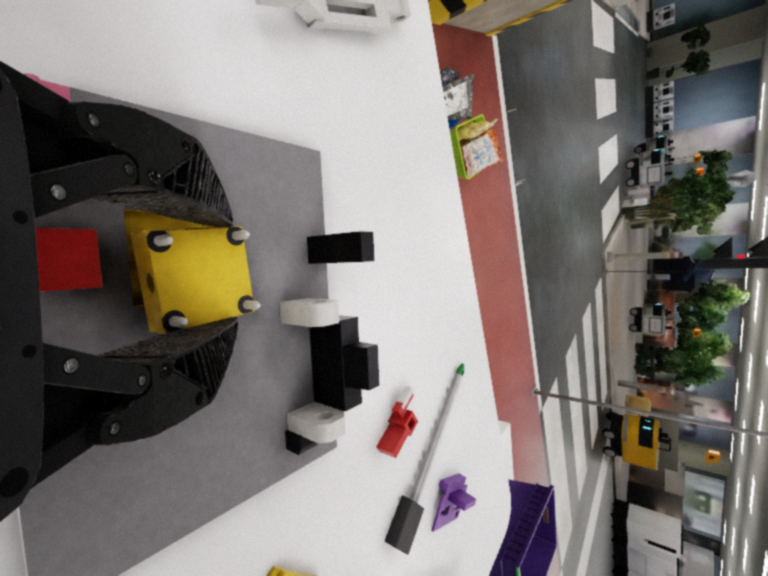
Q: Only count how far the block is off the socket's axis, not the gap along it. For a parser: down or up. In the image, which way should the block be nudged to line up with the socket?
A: up
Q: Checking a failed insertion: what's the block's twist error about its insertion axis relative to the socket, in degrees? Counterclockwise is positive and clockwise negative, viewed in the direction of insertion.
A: 4°
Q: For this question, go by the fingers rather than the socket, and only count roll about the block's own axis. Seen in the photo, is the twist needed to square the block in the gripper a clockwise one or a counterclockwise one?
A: It's a clockwise twist.
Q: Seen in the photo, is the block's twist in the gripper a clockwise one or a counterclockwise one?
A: It's a counterclockwise twist.
